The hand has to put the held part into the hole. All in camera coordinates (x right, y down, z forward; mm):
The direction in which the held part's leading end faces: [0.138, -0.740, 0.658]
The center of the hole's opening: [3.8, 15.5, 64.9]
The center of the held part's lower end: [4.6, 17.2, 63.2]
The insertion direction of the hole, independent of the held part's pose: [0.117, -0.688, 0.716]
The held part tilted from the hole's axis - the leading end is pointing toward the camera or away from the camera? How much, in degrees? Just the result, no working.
Toward, 4°
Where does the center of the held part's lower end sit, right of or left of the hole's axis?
Right
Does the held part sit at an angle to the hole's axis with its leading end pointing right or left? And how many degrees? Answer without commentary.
Right, 1°
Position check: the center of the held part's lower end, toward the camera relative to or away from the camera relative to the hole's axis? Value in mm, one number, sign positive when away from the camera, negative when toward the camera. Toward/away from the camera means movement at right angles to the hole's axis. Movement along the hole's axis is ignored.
0.0
